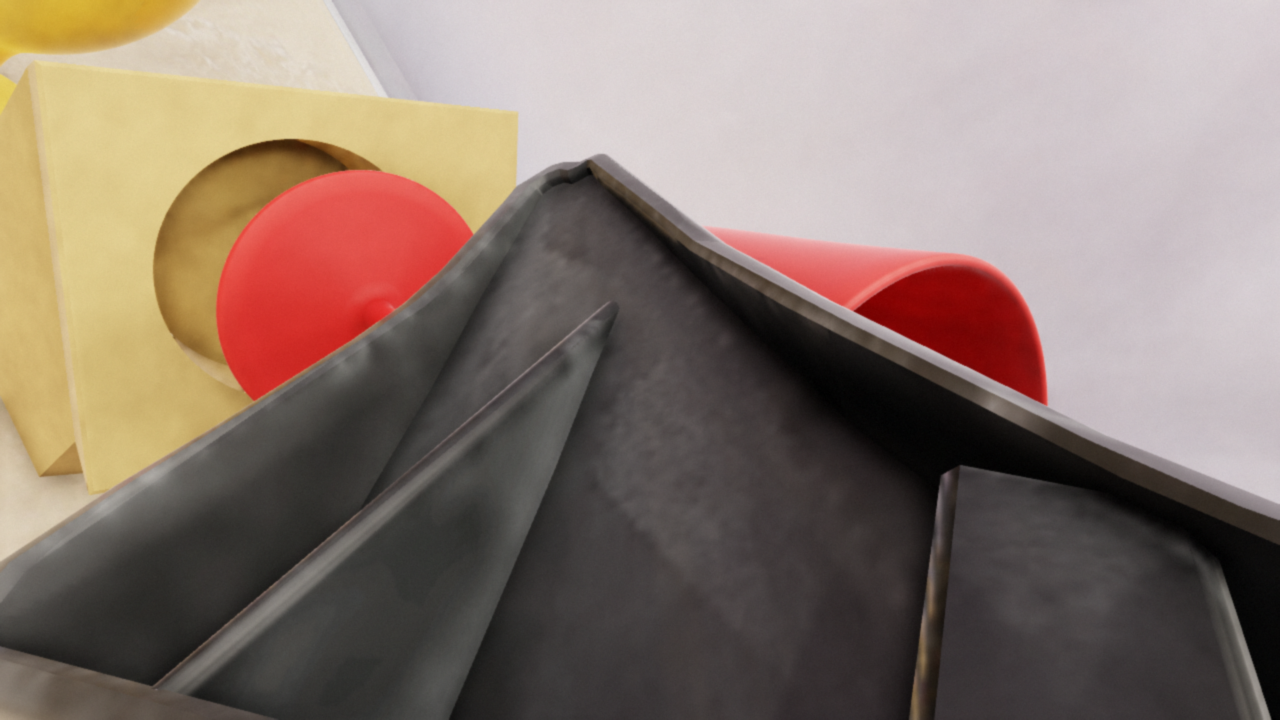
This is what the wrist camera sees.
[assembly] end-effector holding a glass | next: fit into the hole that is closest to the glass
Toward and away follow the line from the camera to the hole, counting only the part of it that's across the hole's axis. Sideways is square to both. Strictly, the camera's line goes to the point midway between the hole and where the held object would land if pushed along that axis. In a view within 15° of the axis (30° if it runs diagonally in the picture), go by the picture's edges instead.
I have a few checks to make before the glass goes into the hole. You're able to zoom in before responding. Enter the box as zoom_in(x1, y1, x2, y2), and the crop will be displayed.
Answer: zoom_in(0, 0, 530, 530)
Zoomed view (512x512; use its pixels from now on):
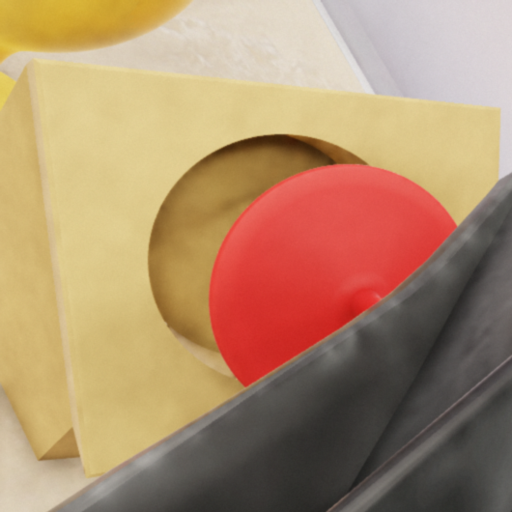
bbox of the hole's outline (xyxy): [148, 134, 416, 386]
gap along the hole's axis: 24.6 mm
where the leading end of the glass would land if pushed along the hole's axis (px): (324, 282)
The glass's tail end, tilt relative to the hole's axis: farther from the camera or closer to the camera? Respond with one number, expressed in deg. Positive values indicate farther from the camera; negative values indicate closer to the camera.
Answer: 1.4
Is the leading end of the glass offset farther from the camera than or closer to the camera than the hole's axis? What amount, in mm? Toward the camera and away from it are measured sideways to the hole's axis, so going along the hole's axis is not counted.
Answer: farther, 9.8 mm
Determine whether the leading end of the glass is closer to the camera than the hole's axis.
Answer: no
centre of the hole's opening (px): (296, 265)
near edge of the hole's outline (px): (167, 194)
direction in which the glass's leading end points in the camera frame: [-0.64, -0.26, 0.72]
